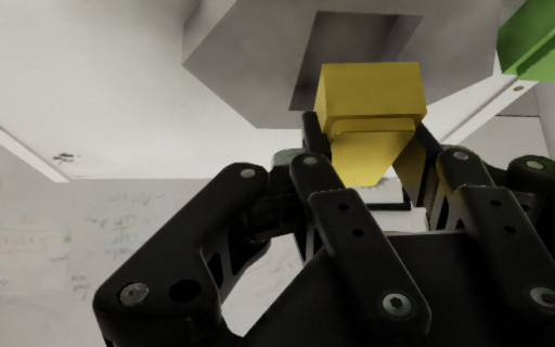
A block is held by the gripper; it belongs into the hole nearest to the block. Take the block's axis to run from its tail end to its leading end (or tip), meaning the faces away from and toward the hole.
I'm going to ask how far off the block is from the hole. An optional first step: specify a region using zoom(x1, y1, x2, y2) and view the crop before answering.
zoom(210, 0, 520, 310)
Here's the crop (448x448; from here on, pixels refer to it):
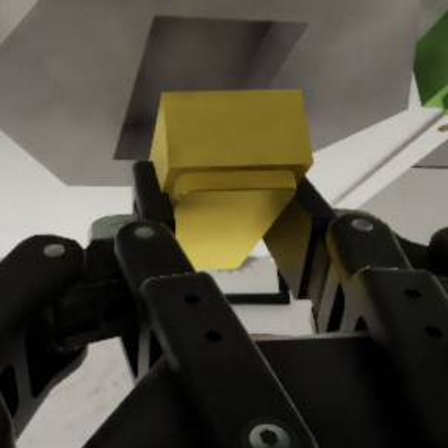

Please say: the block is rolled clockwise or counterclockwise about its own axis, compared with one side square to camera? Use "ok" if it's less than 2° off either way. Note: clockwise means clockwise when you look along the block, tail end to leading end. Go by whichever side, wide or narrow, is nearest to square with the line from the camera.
Clockwise

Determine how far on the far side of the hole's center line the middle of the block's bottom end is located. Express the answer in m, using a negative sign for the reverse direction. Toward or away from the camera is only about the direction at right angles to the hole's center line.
+0.0055

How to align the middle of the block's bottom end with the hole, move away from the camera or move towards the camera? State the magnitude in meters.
Towards, 0.0055 m

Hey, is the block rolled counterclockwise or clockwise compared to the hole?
Counterclockwise
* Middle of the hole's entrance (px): [193, 104]
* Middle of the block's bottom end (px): [206, 157]
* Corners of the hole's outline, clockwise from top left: [153, 15], [310, 22], [218, 162], [112, 160]
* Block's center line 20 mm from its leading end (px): [213, 224]
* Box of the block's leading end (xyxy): [140, 88, 301, 205]
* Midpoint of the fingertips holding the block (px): [207, 189]
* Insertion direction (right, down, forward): [-0.03, -0.95, 0.32]
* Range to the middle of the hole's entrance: 17.1 cm

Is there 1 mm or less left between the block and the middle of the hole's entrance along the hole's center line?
No
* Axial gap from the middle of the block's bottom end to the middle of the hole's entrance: 0.0143 m
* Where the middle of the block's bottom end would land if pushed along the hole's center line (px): [201, 113]
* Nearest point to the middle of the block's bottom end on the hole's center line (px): [197, 149]
